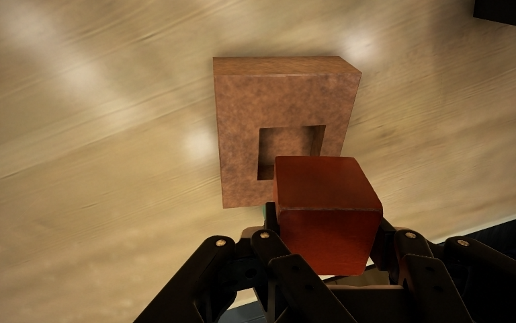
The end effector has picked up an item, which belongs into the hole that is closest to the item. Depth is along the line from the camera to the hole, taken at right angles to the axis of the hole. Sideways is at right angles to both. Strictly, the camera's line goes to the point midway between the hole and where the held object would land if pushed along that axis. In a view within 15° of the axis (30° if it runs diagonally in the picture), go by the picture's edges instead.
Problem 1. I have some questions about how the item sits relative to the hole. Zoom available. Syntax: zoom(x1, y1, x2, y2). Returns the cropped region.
zoom(170, 100, 390, 320)
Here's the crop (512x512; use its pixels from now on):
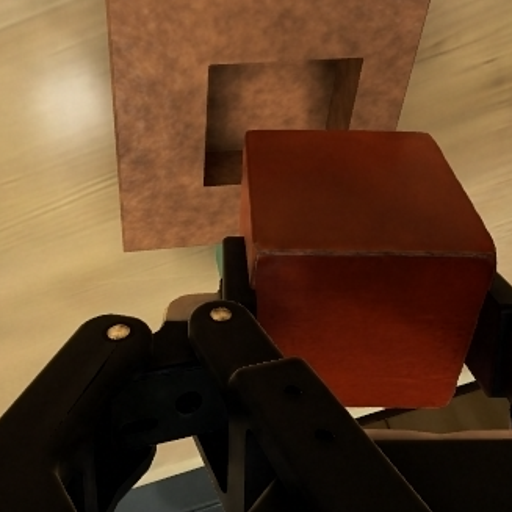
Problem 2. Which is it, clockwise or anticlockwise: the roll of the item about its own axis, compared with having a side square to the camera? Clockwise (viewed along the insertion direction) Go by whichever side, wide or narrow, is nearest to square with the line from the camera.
clockwise
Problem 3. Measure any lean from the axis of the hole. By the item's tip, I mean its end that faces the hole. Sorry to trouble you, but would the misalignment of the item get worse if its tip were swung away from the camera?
Yes
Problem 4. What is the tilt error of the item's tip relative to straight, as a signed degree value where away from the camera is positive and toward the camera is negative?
+9°
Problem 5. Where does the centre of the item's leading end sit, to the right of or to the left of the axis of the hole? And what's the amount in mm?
right, 4.0 mm
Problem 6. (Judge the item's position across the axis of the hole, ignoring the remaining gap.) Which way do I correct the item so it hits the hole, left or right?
left
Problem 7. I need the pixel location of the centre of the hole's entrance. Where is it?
[279, 125]
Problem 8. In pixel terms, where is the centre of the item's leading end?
[326, 202]
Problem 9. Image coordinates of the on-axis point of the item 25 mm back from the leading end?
[342, 261]
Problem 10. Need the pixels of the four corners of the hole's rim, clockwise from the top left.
[208, 64], [364, 57], [338, 176], [203, 187]
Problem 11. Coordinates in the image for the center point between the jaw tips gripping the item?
[336, 263]
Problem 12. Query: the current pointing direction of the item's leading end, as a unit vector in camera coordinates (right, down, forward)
[0.01, -0.52, 0.85]
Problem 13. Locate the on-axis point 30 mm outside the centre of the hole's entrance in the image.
[302, 181]
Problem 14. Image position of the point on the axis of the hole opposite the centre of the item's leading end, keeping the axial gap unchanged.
[313, 207]
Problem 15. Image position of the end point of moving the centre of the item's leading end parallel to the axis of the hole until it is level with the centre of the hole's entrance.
[290, 121]
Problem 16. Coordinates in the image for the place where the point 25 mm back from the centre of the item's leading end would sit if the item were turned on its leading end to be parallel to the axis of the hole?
[356, 267]
